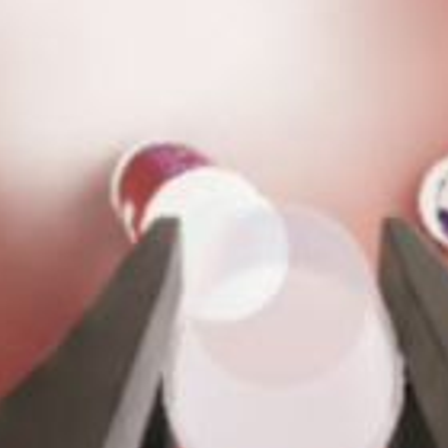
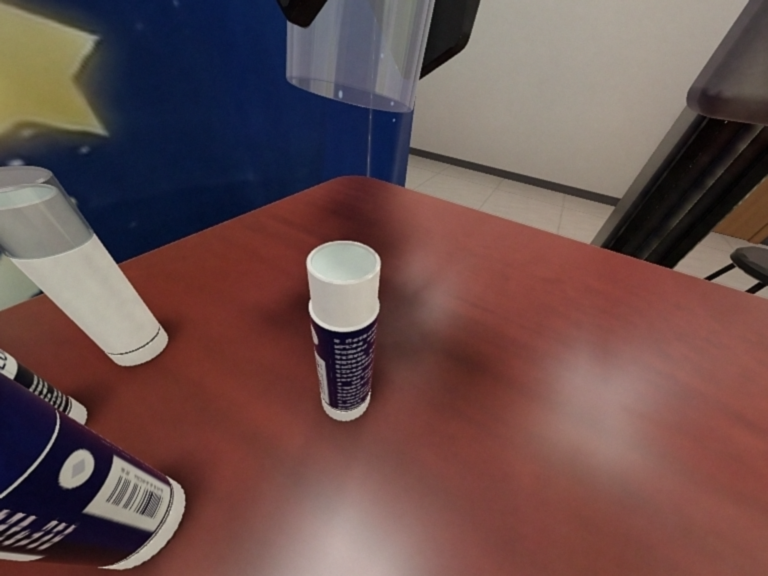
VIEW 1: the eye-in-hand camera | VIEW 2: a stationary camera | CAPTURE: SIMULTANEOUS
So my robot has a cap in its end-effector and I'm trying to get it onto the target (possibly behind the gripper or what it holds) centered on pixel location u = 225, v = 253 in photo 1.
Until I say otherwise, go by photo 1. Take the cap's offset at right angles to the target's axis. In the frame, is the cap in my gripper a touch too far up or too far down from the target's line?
up
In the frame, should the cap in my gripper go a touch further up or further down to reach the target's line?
down
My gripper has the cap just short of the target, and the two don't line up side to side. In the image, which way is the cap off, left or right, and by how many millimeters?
Left, 1.0 mm
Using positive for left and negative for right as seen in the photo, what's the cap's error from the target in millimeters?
+1.0 mm
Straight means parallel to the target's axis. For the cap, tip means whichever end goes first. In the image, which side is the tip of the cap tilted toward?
Right
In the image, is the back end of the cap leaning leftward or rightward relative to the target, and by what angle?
Leftward, 13°
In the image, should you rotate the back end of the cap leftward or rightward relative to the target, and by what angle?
Rightward, 13°
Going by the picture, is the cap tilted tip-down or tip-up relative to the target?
tip-up
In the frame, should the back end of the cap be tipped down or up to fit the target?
up
